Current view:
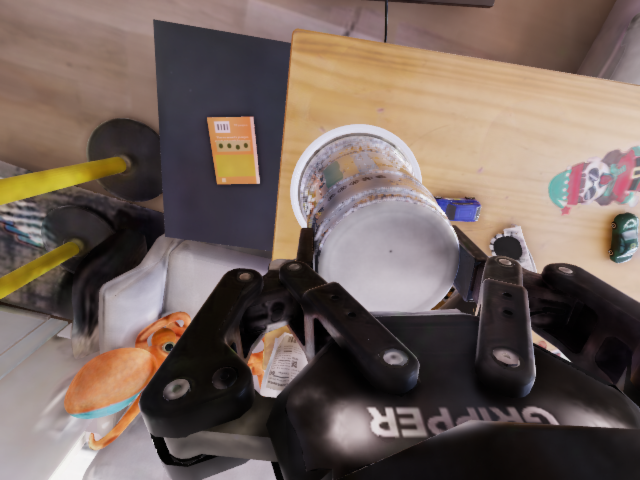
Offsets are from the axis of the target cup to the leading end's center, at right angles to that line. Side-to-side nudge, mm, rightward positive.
2.2 mm
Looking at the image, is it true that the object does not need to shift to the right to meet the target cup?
No
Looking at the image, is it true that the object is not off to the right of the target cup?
Yes
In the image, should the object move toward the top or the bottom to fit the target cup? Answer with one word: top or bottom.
bottom
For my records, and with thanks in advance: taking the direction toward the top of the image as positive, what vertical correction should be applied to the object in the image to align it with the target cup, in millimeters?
-5.4 mm
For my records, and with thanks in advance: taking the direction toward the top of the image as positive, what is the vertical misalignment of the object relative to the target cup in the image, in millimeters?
+5.4 mm
